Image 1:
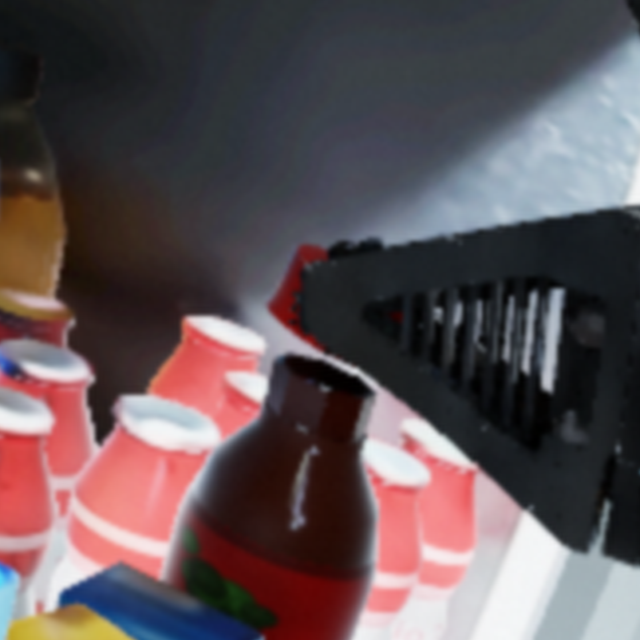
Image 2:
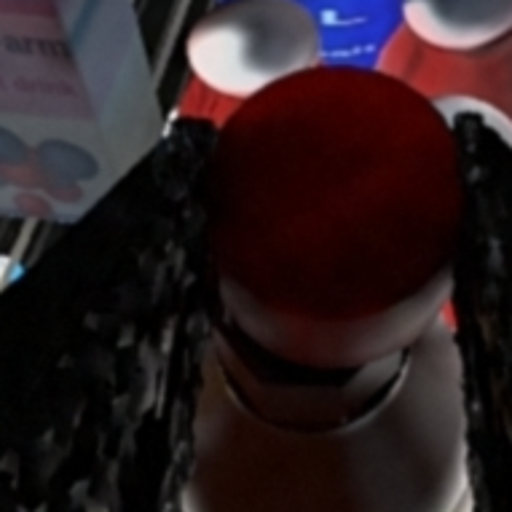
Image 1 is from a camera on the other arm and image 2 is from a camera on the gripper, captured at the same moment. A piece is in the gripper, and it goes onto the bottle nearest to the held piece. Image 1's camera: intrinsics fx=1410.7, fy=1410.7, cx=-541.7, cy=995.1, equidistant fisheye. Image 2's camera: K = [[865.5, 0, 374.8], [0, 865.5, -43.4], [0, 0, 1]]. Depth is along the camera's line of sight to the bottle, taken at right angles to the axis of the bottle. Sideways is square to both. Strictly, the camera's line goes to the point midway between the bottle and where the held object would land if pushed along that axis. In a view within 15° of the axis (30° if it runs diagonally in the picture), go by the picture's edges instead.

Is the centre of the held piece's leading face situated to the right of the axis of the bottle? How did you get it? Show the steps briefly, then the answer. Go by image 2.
Lower end at (337, 230), bottle at (309, 287)
Gap along the axis ≈ 8.2 mm
Pushed straight on, it lands at (338, 263)
Its miss has a component of 30.8 px right
Scale that way ≈ 7.93 px/mm
Offset = 30.8 / 7.93 = 3.9 mm
=> Yes
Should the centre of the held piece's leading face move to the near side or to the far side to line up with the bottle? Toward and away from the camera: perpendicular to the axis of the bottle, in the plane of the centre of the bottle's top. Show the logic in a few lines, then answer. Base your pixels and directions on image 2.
Image 2: lower end at (337, 230), bottle at (309, 287)
Image 1: lower end at (326, 334), bottle at (325, 374)
Let g be the gap along the axis, d the offset away from image 2's camera, and s the offset to the right in image 2
s ≈ 3.9 mm
In image 2 it looks 6.0 mm out along the axis: 0.45 g + 0.89 d - 0.03 s = 6.0
In image 1 it looks 9.0 mm out along the axis: 0.97 g + 0.04 d + 0.26 s = 9.0
Solving: g = 8.1 mm, d = 2.8 mm
=> Near side
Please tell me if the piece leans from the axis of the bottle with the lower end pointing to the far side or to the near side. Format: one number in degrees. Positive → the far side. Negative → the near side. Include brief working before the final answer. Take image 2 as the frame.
Lower end at (337, 230)
10 mm back along its center line: (336, 199)
If it were straight, that would be at (335, 184)
The difference has a component of 14.0 px to the near side
At about 7.73 px/mm, that's 14.0 / 7.73 = 1.8 mm
Its top leans asin(1.8 / 10) = 10° that way, so its lower end points to the far side
=> 10
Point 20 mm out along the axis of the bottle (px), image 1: (346, 294)
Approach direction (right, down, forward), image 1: [0.02, 0.69, 0.72]
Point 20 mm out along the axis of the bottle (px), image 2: (301, 200)
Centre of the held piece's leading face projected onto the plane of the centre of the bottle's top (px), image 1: (317, 366)
